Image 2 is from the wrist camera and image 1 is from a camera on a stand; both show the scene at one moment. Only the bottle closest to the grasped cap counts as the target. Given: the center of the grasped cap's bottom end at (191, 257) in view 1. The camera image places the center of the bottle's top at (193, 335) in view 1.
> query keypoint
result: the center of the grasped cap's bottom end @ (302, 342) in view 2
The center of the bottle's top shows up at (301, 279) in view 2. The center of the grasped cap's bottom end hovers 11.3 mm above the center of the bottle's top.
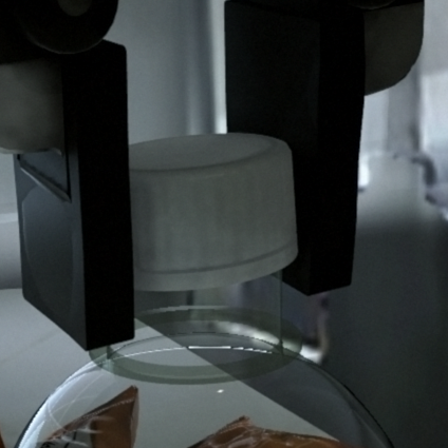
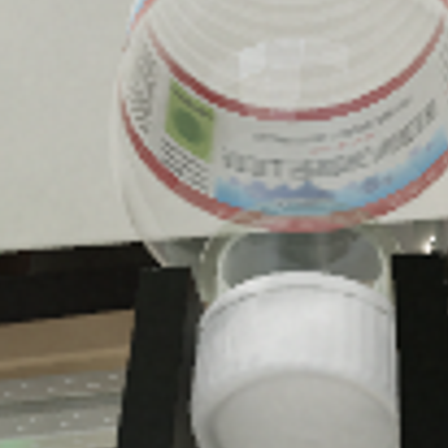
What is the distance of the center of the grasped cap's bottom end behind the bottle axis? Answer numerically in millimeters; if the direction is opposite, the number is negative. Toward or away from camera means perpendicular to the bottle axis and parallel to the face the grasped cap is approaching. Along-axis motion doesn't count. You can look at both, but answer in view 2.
0.5
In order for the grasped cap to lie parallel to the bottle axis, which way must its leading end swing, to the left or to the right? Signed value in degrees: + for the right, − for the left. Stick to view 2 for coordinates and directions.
-3
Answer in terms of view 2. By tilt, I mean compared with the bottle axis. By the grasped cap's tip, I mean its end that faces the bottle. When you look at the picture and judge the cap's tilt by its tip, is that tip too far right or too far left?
The tip is too far right.
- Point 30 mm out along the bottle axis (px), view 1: (185, 120)
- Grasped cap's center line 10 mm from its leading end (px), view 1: (186, 186)
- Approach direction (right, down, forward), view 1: [0.06, 0.96, 0.28]
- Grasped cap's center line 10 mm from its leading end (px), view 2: (300, 403)
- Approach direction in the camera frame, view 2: [-0.01, -0.63, 0.78]
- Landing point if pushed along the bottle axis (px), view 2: (301, 281)
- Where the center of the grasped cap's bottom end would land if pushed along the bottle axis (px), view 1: (194, 336)
